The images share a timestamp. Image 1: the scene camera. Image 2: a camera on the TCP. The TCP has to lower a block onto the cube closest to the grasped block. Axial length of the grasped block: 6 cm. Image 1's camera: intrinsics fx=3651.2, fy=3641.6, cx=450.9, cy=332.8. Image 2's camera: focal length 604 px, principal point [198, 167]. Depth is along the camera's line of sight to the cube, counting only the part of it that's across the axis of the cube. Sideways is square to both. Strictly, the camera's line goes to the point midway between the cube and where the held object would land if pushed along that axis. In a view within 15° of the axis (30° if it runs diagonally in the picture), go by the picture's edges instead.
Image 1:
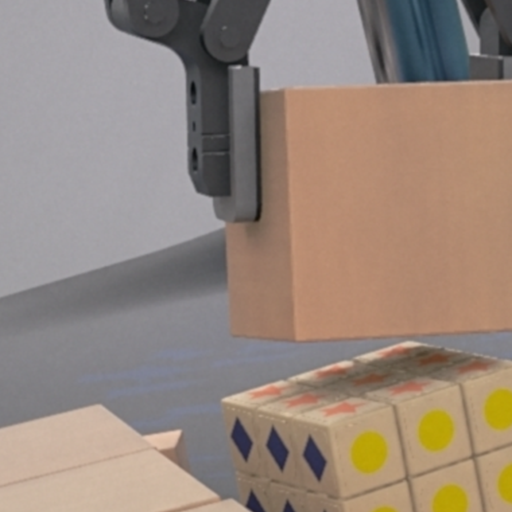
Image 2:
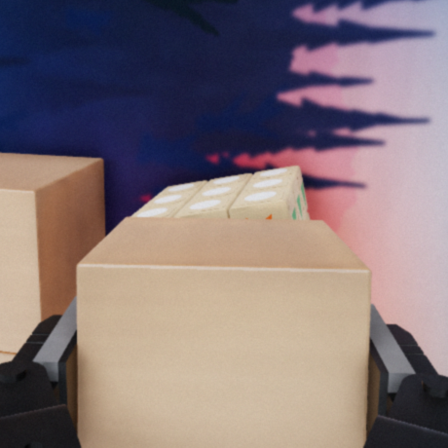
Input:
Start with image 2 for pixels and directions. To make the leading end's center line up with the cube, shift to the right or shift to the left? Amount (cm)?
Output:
Left, 0.43 cm
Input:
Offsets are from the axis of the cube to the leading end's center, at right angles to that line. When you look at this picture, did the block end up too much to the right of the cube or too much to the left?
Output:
right
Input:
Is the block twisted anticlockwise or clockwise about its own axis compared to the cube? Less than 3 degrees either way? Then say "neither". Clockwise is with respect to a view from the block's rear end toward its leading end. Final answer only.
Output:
Clockwise
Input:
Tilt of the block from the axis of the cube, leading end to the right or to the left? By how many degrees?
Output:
Left, 7 degrees
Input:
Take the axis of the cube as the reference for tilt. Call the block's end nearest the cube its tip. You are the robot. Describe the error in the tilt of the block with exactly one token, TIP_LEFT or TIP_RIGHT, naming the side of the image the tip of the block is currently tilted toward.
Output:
TIP_LEFT
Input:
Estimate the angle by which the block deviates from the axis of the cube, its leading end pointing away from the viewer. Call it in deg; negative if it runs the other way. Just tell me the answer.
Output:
11
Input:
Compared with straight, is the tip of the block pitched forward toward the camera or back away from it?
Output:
The tip is pitched back away from the camera.
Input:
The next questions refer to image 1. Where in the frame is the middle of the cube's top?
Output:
[370, 379]
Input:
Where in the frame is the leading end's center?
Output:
[379, 333]
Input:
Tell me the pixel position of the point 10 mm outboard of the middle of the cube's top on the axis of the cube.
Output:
[362, 340]
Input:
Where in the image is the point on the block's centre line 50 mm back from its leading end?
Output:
[370, 128]
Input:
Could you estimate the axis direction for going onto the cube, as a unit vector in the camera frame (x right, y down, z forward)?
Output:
[0.18, 0.96, 0.21]
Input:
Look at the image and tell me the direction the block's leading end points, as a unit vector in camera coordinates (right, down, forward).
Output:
[0.04, 1.00, 0.04]
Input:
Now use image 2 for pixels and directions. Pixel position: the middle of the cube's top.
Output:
[216, 296]
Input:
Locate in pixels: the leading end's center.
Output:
[222, 315]
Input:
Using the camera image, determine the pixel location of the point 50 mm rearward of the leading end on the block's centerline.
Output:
[221, 388]
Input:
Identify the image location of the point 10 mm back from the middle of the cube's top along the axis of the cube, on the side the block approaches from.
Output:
[209, 309]
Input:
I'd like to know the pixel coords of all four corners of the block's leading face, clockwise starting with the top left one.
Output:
[124, 216], [324, 219], [319, 413], [124, 407]
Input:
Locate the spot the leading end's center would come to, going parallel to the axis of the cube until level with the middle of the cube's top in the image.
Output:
[229, 301]
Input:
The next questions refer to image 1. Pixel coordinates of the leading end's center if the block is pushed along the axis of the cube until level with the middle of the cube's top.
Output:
[387, 376]
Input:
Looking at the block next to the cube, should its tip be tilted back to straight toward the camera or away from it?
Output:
Its tip should be tilted back away from the camera.
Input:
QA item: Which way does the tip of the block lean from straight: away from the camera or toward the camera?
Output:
The tip leans 10° toward the camera.
